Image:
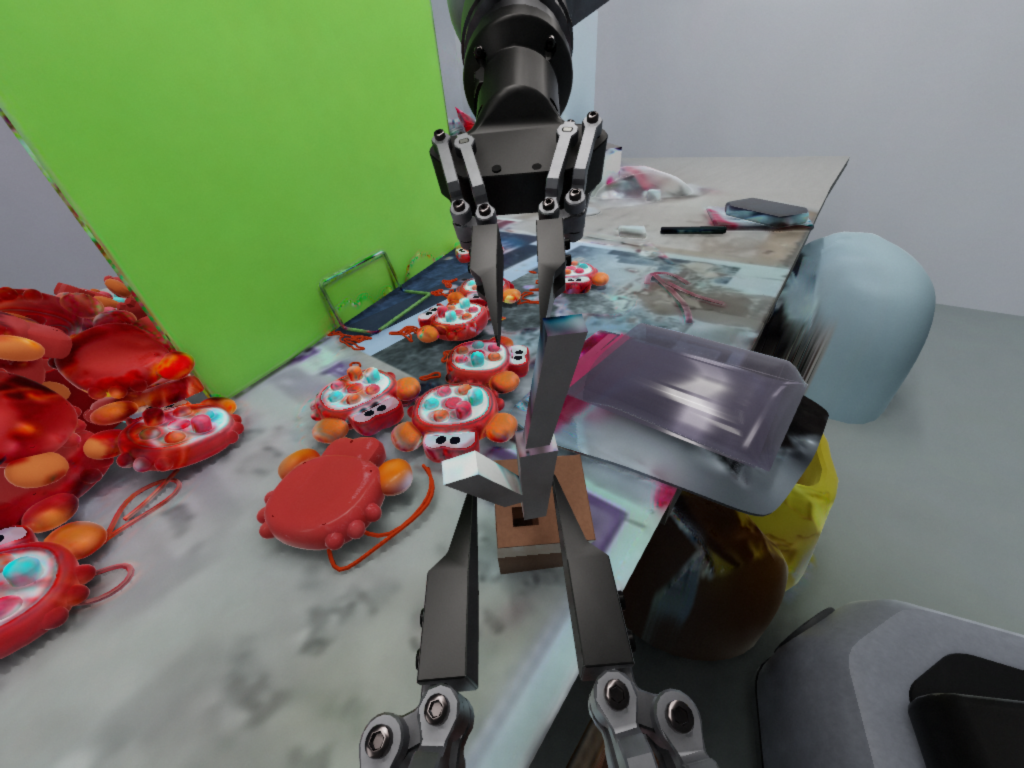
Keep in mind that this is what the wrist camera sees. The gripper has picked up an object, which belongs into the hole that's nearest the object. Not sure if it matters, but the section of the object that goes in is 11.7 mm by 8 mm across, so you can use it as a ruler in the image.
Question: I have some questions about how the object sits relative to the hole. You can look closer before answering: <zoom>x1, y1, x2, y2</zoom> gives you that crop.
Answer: <zoom>470, 470, 570, 570</zoom>
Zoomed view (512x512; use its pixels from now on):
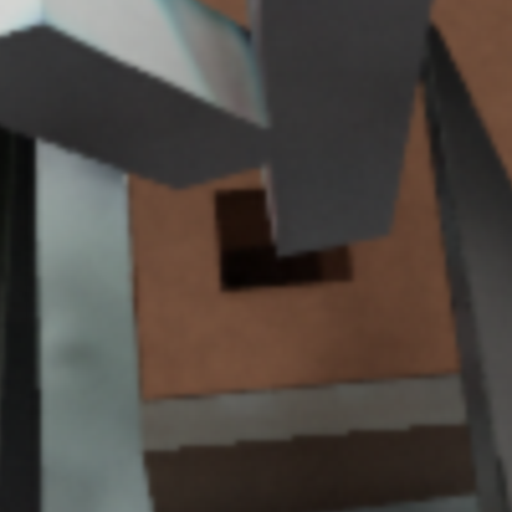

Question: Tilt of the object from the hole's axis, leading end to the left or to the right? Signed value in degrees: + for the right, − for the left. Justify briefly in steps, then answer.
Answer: Leading end at [325, 204]
50 mm back along its center line: [343, 59]
If it were straight, that would be at [380, 63]
The difference has a component of 36.3 px to the left
At about 13.34 px/mm, that's 36.3 / 13.34 = 2.7 mm
Its back end leans asin(2.7 / 50) = 3° that way, so its leading end points to the right
Answer: 3

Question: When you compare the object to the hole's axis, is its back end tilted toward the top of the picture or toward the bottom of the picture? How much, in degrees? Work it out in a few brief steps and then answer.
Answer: Leading end at [325, 204]
50 mm back along its center line: [343, 59]
If it were straight, that would be at [380, 63]
The difference has a component of 4.5 px toward the top of the picture
At about 13.33 px/mm, that's 4.5 / 13.33 = 0.3 mm
Its back end leans asin(0.3 / 50) = 0° that way
Answer: 0°

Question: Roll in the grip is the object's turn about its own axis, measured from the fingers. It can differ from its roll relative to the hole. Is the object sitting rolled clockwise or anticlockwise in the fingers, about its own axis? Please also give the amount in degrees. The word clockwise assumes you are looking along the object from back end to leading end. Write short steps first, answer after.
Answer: Across its leading end, its midline runs from [269, 215] to [380, 194]
Square in the fingers, that would run from [268, 209] to [381, 199]
So it's rolled about 5° anticlockwise
Answer: Anticlockwise, 5°

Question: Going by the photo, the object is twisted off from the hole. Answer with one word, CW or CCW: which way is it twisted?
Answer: CCW

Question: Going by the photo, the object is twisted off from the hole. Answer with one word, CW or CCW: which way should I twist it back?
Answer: CW
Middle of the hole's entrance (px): [282, 235]
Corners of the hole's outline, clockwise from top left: [213, 191], [341, 181], [353, 280], [221, 291]
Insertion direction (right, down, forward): [-0.03, 0.50, 0.86]
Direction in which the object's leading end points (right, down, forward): [0.02, 0.51, 0.86]
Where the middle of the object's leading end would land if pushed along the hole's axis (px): [311, 241]
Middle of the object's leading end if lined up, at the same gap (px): [294, 198]
